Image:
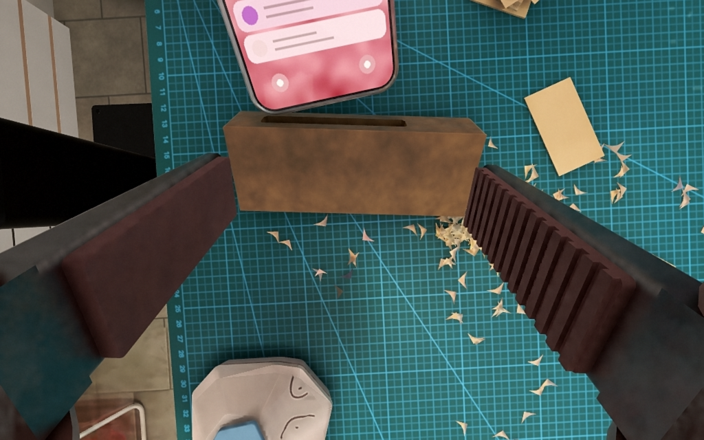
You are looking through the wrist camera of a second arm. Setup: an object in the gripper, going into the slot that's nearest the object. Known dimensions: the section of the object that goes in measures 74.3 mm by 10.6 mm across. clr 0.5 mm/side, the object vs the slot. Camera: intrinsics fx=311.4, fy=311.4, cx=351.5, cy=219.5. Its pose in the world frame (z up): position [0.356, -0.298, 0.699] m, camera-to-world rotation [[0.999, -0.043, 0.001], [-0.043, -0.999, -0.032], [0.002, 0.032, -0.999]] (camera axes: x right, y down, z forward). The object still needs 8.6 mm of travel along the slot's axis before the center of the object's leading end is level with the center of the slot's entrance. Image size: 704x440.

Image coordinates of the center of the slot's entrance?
[334, 121]

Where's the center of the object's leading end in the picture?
[328, 102]

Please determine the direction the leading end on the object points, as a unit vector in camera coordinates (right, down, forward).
[0.16, 0.80, 0.57]

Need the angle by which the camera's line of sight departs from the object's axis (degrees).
76°

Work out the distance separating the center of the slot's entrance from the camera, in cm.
17.2 cm

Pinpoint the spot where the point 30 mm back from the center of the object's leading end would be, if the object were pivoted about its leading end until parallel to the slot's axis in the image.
[327, 35]

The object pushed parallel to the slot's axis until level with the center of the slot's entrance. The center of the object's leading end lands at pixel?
[329, 119]

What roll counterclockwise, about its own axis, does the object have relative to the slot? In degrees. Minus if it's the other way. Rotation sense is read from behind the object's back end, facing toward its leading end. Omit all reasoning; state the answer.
10

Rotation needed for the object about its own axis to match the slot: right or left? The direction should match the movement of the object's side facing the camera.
left

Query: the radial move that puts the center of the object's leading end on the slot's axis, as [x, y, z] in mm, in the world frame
[2.9, -1.5, 2.0]

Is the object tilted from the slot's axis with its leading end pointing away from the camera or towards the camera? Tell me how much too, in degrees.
0°

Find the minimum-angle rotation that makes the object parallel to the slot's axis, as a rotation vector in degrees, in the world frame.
[-1, 6, -9]

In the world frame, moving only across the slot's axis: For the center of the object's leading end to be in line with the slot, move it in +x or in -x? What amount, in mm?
+x, 2.9 mm

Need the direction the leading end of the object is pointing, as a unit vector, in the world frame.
[0.13, -0.83, -0.55]

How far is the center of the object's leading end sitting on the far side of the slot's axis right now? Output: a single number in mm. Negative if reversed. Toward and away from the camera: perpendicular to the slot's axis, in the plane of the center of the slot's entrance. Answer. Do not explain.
2.6

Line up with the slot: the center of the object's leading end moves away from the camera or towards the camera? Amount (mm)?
towards, 2.6 mm

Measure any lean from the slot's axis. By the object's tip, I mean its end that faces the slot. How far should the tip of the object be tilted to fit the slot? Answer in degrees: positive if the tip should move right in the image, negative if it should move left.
-11°

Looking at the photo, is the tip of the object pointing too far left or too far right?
It's pointing too far right.

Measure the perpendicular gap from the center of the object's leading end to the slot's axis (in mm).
3.8 mm
